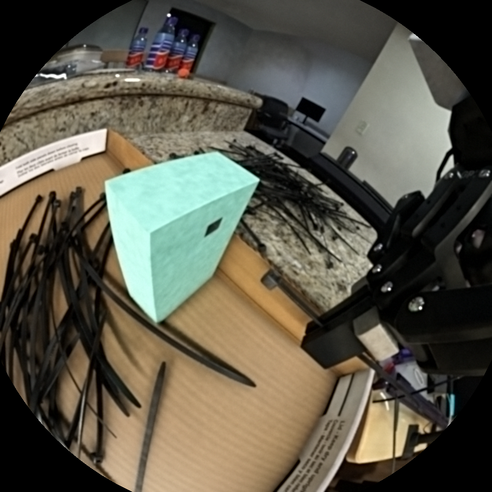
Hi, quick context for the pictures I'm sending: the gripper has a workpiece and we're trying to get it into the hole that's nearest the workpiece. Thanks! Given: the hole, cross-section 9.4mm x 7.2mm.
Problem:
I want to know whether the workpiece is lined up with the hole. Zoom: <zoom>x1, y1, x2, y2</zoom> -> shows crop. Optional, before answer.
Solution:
<zoom>150, 200, 300, 350</zoom>
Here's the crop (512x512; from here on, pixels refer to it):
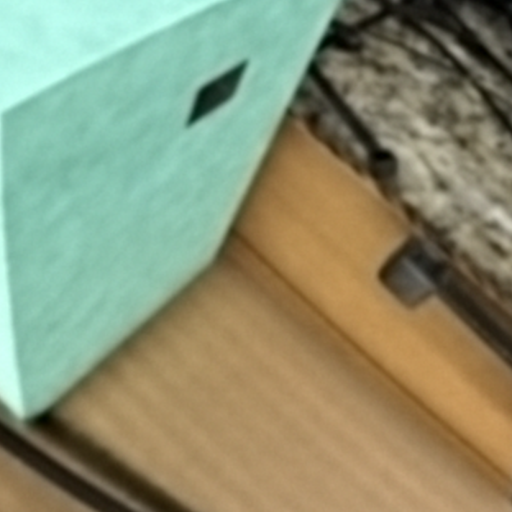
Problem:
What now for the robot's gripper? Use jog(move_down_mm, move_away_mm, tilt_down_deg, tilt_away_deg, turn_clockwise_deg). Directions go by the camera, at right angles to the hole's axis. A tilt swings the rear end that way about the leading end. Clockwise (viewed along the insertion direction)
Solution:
jog(-1.0, -3.4, -3, -2, -16)
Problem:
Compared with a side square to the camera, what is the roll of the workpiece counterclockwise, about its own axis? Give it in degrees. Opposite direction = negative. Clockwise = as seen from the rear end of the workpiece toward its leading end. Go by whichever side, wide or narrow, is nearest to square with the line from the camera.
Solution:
32
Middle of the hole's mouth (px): (217, 93)
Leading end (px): (393, 251)
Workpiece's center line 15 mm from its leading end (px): (479, 330)
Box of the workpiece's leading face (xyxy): [371, 227, 414, 276]
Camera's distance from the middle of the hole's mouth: 8.2 cm
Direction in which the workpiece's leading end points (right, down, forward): [-0.73, -0.67, 0.11]
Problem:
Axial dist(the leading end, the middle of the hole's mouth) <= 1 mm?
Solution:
No
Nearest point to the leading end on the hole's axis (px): (399, 245)
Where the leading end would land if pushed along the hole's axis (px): (219, 104)
